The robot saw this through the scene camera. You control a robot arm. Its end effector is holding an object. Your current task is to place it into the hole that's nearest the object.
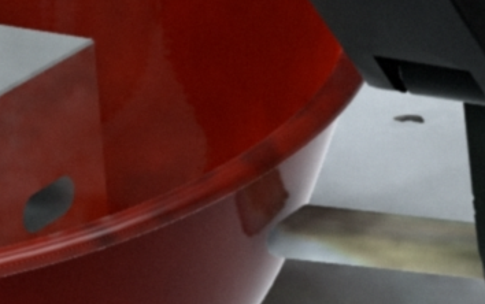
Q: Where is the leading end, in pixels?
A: (286, 229)
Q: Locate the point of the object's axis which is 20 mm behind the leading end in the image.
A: (394, 240)
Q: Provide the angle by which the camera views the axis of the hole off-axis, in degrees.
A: 56
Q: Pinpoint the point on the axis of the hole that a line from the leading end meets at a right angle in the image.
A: (277, 247)
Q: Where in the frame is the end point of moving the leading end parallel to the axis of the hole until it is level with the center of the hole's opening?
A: (58, 187)
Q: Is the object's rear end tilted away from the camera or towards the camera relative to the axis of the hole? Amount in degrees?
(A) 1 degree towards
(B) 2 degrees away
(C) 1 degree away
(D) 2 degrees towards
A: D
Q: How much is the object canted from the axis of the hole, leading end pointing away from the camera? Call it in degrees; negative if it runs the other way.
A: +2
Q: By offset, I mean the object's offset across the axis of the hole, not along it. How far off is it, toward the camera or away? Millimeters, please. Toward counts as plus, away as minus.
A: -1.7 mm
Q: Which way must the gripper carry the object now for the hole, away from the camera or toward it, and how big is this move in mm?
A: Toward the camera, 1.7 mm.
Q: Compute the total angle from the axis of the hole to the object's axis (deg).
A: 5
